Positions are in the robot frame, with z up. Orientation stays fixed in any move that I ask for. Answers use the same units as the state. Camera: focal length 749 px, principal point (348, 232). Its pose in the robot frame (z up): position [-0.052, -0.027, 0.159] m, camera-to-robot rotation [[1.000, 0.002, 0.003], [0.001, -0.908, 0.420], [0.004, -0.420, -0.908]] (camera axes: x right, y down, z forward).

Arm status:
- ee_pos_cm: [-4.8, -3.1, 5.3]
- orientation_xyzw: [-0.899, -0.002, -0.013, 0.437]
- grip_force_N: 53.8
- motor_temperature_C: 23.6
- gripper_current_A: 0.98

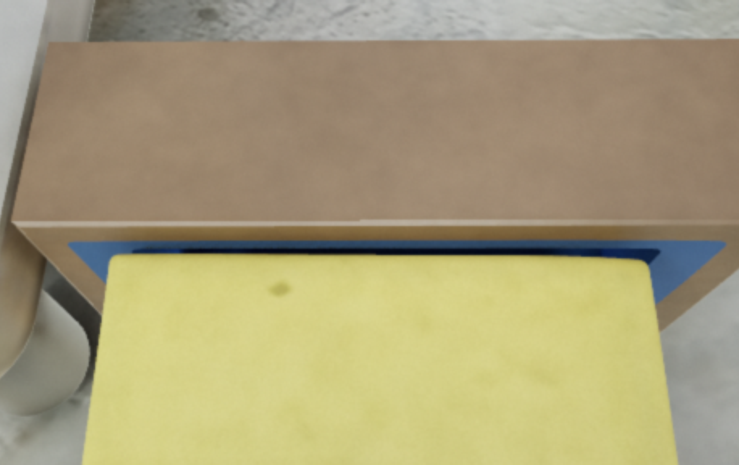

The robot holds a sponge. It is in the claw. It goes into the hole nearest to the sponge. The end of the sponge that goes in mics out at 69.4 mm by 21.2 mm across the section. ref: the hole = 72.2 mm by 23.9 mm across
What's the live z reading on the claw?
5.3
